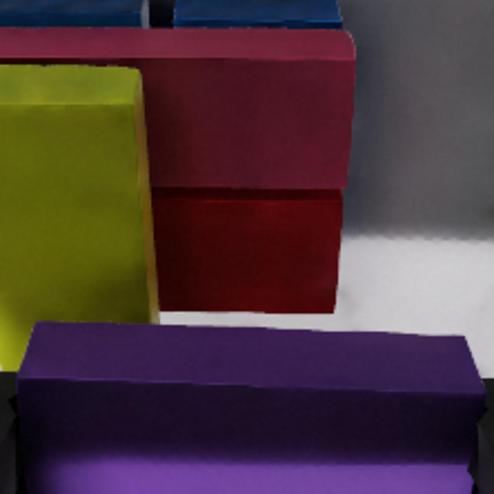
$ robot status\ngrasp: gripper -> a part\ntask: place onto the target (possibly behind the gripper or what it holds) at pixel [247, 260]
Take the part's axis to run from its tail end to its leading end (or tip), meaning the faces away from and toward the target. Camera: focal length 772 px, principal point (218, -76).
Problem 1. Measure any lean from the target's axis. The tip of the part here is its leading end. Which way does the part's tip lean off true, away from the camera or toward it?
Away
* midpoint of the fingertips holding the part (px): (245, 436)
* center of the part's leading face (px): (246, 400)
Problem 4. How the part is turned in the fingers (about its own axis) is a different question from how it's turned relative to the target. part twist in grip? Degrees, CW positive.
+2°
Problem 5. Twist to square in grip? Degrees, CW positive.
-2°
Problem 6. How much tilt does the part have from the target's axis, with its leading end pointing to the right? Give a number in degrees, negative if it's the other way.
0
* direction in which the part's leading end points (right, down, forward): [0.03, -0.30, 0.95]
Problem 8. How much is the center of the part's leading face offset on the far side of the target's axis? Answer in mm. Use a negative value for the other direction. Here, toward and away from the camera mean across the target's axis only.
0
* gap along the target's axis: 18 mm
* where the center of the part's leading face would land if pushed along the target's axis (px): (246, 258)
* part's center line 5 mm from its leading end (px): (246, 446)
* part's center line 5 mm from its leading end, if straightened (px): (246, 450)
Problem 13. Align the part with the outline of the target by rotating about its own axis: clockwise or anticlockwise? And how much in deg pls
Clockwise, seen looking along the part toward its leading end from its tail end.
anticlockwise, 1°
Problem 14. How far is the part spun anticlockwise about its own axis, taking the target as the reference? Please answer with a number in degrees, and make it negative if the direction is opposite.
-1
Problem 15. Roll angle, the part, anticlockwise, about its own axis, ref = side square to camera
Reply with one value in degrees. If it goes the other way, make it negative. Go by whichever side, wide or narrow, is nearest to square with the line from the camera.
-1
